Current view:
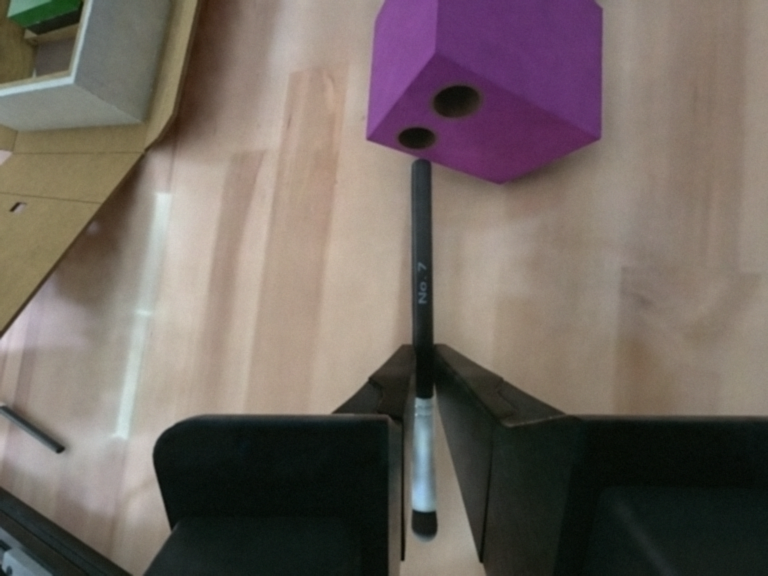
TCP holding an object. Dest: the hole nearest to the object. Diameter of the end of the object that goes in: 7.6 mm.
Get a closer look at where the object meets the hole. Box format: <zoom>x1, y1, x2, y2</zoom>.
<zoom>360, 100, 560, 300</zoom>
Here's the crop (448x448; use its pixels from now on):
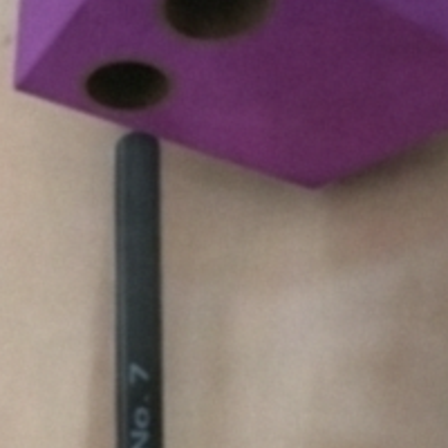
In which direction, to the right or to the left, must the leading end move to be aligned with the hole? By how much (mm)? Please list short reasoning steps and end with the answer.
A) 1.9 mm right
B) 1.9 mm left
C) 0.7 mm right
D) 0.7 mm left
Leading end at (136, 132), hole at (127, 87)
Gap along the axis ≈ 8.9 mm
Pushed straight in, it lands at (140, 75)
Its miss has a component of 12.2 px to the right
Scale that way ≈ 6.57 px/mm
Offset = 12.2 / 6.57 = 1.9 mm
Final answer: B
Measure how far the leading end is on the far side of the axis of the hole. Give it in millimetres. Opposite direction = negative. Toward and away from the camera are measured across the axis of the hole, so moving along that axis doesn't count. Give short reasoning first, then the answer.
Leading end at (136, 132), hole at (127, 87)
Gap along the axis ≈ 8.9 mm
Pushed straight in, it lands at (140, 75)
Its miss has a component of 11.6 px nearer to the camera
Scale that way ≈ 3.87 px/mm
Offset = 11.6 / 3.87 = 3.0 mm
Final answer: -3.0
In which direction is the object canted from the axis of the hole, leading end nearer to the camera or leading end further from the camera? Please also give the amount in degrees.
9 degrees nearer
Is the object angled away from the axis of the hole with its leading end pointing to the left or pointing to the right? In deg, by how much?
4 degrees left
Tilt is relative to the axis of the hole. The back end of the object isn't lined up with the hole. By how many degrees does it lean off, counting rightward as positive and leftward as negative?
+4°
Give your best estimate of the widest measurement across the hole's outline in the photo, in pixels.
84
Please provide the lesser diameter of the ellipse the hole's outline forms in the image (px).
48
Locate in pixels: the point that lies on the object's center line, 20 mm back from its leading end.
(138, 267)
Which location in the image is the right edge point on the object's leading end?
(159, 131)
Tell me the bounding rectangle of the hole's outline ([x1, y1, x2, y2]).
[85, 61, 169, 110]
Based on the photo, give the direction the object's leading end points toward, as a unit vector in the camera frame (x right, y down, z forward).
[-0.02, -1.00, -0.07]
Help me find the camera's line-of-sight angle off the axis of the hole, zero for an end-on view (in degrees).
59
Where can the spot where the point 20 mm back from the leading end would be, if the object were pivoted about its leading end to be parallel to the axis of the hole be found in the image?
(128, 262)
